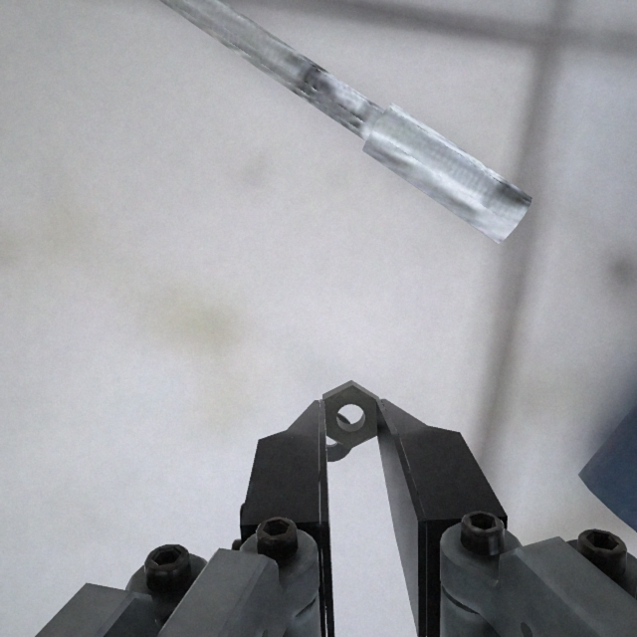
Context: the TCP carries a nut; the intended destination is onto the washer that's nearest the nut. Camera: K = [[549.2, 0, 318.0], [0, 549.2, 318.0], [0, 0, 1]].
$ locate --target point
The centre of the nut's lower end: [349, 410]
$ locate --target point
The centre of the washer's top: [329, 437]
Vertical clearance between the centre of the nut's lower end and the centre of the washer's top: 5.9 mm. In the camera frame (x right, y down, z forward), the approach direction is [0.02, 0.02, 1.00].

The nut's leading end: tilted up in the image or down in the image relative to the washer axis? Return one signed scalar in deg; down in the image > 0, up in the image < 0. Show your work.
Leading end at [349, 410]
10 mm back along its center line: [352, 423]
If it were straight, that would be at [351, 416]
The difference has a component of 7.3 px down in the image
At about 4.32 px/mm, that's 7.3 / 4.32 = 1.7 mm
Its back end leans asin(1.7 / 10) = 10° that way, so its leading end points up in the image
So: -10

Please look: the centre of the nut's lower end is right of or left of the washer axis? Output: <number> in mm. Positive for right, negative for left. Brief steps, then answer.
Leading end at [349, 410], washer at [329, 437]
Gap along the axis ≈ 5.9 mm
Pushed straight on, it lands at [348, 406]
Its miss has a component of 19.0 px right
Scale that way ≈ 3.83 px/mm
Offset = 19.0 / 3.83 = 5.0 mm
So: 5.0

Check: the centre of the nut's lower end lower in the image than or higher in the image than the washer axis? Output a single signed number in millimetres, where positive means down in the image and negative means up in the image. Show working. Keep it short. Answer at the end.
Leading end at [349, 410], washer at [329, 437]
Gap along the axis ≈ 5.9 mm
Pushed straight on, it lands at [348, 406]
Its miss has a component of 30.8 px up in the image
Scale that way ≈ 3.84 px/mm
Offset = 30.8 / 3.84 = 8.0 mm
So: -8.0
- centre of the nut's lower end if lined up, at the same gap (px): [329, 442]
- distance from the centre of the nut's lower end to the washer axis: 9.4 mm
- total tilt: 10°
